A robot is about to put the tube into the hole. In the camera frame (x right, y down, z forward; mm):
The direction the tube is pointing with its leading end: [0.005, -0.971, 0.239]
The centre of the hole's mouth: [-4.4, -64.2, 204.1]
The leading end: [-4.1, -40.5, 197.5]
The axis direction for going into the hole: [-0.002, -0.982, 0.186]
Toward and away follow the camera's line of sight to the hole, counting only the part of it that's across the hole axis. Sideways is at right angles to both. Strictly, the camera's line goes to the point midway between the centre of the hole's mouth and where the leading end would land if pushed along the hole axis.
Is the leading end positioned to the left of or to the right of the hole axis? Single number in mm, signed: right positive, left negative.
+0.2
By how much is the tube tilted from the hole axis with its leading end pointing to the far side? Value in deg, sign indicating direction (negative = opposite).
+3
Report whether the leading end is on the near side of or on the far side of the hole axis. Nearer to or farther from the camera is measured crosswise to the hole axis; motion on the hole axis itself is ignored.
Near side
